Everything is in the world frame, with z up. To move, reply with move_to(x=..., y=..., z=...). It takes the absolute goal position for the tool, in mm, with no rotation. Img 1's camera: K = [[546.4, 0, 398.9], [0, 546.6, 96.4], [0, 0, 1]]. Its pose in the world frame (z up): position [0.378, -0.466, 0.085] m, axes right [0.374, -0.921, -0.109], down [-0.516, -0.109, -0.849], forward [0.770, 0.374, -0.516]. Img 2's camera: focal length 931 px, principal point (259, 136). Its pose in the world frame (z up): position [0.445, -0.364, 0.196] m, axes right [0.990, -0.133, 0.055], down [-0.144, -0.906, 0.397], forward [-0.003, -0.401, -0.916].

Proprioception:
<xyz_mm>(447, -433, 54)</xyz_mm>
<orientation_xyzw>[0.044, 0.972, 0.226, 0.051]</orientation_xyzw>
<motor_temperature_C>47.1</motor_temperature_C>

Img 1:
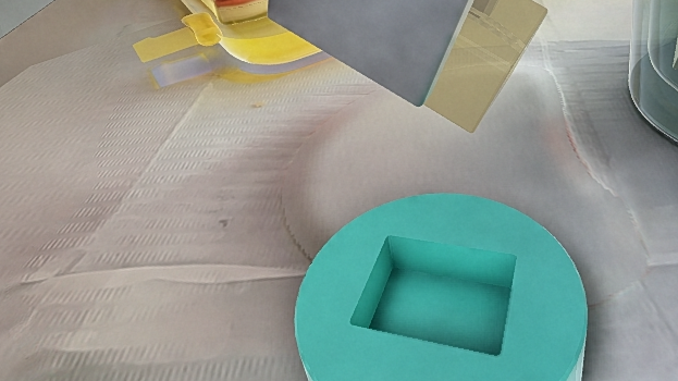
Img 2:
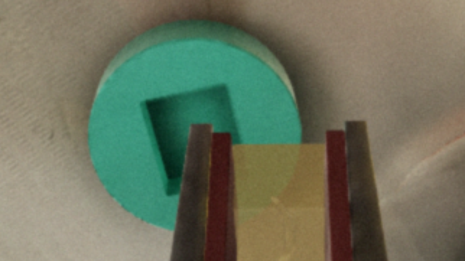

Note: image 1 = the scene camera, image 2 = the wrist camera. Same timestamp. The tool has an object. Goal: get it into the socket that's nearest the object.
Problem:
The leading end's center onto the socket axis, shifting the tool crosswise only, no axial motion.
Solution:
move_to(x=431, y=-436, z=54)
